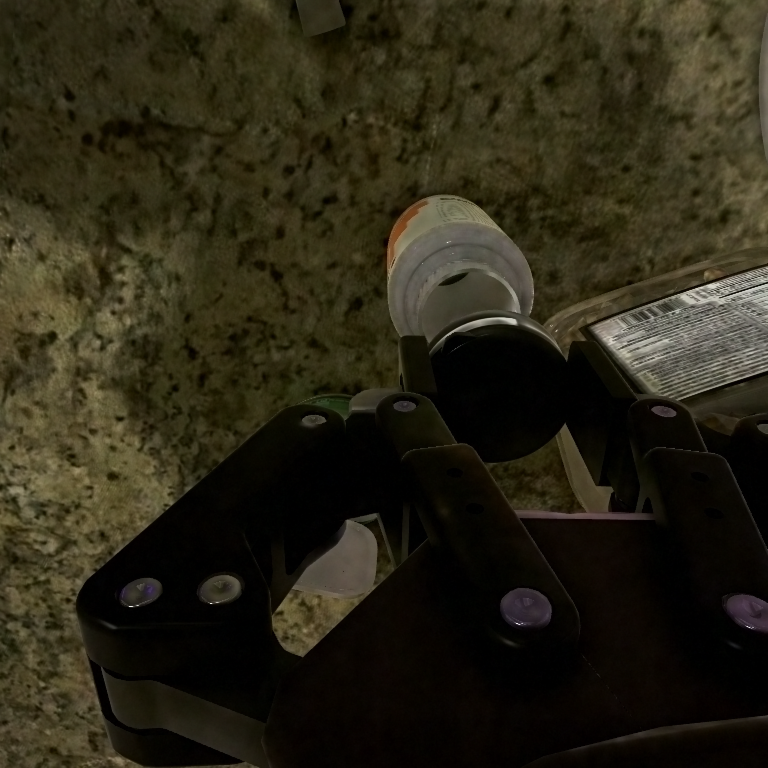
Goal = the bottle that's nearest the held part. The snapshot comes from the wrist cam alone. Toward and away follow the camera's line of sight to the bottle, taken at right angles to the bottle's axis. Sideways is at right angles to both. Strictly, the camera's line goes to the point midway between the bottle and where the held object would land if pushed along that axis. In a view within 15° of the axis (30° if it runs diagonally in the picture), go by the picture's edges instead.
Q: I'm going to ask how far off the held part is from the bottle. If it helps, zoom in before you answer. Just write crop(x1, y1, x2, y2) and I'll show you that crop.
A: crop(330, 230, 600, 500)
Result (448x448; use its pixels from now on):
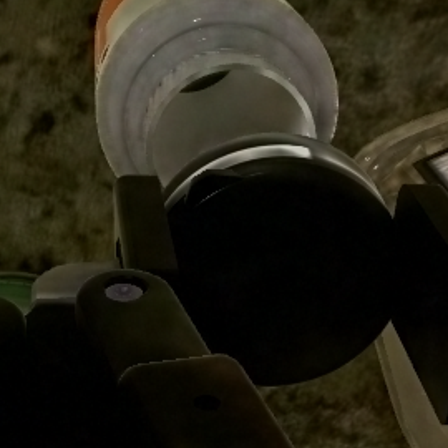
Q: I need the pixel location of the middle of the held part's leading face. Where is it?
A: (265, 243)
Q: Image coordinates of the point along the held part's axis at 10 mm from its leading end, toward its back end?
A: (273, 272)
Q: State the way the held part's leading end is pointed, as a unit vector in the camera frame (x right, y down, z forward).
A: [0.02, -0.47, 0.88]
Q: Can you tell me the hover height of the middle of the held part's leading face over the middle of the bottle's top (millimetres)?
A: 25.1
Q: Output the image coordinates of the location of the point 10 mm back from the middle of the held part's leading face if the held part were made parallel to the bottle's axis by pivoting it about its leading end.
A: (274, 268)
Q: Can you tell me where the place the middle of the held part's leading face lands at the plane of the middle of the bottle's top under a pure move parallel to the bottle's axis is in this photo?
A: (245, 191)
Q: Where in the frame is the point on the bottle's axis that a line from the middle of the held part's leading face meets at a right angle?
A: (249, 194)
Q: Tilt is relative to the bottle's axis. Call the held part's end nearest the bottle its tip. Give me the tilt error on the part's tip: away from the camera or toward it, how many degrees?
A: Toward the camera, 4°
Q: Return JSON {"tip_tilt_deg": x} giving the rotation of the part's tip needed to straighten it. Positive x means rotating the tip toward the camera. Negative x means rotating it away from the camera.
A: {"tip_tilt_deg": -4}
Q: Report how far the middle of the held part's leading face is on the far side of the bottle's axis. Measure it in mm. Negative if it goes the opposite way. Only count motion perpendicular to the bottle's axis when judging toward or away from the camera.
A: 9.2
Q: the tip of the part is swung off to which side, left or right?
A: right
